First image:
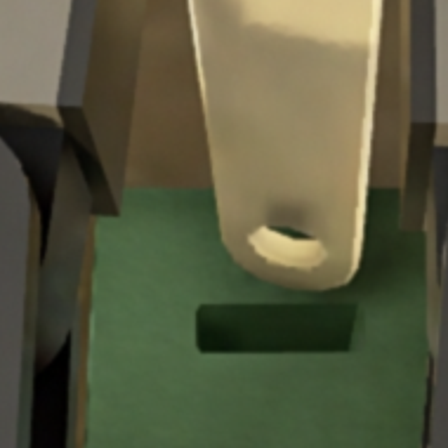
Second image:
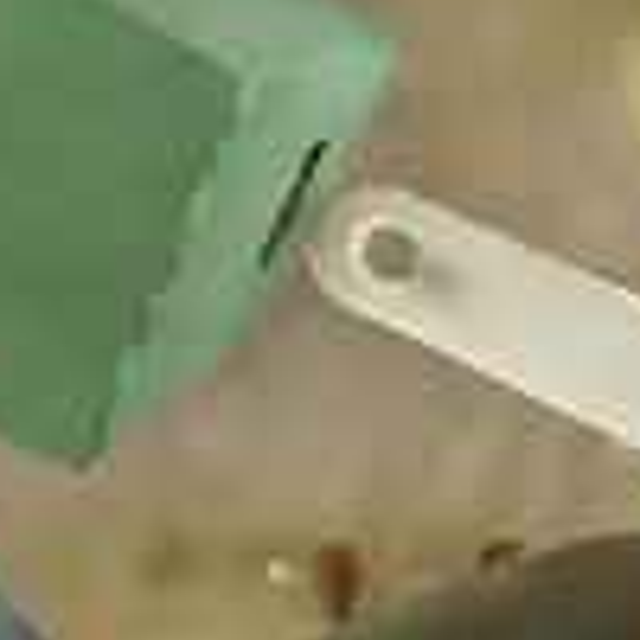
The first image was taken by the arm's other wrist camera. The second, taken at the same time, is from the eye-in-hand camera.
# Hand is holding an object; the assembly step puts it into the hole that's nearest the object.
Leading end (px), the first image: (292, 277)
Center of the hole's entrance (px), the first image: (280, 327)
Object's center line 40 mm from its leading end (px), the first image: (286, 77)
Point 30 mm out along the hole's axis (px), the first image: (298, 190)
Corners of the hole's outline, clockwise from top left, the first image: (195, 303), (363, 303), (366, 352), (195, 353)
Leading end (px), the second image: (309, 216)
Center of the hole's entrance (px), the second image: (288, 210)
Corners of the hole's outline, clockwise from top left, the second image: (312, 144), (329, 136), (265, 271), (247, 283)
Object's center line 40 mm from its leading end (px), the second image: (621, 362)
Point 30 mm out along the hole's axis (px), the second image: (526, 343)
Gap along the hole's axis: 1.3 mm
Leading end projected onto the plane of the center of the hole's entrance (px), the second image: (299, 211)
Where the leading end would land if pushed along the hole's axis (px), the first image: (291, 282)
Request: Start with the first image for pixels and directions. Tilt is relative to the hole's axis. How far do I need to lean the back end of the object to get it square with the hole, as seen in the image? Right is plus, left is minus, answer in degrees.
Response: 4°
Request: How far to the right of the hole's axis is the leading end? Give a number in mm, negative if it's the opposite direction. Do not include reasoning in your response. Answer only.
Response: 0.5
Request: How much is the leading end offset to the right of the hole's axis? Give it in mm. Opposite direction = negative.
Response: 0.5
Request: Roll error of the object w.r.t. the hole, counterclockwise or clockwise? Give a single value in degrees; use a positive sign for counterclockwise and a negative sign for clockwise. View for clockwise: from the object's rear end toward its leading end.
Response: -14
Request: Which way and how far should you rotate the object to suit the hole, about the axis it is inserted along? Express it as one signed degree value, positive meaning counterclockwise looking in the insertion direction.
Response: +14°
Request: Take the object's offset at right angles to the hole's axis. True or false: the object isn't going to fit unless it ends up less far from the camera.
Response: True
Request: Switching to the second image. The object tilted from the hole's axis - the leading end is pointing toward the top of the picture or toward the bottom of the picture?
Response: Down
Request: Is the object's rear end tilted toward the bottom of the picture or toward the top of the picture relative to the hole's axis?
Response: Up
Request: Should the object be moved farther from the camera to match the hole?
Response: No
